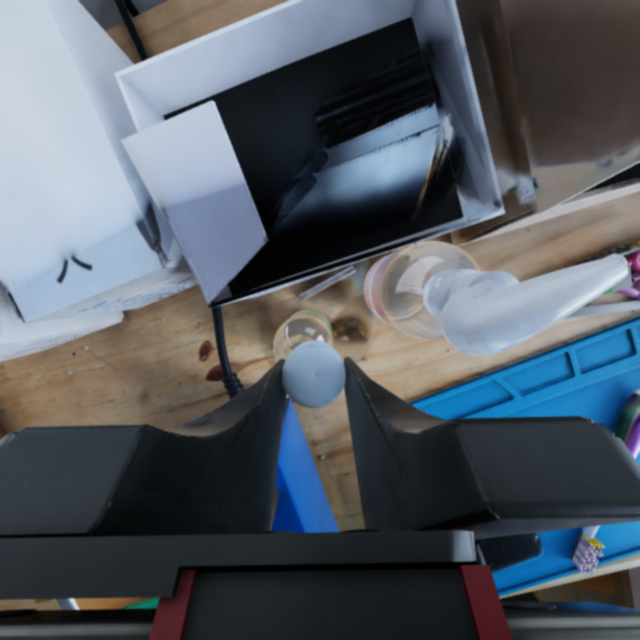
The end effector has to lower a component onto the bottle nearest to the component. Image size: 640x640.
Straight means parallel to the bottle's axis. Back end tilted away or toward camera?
toward

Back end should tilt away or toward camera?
away

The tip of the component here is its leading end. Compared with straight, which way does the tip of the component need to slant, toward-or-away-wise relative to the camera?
Toward the camera

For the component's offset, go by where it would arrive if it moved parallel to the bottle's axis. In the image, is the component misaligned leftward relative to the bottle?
No

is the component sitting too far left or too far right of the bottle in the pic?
too far right
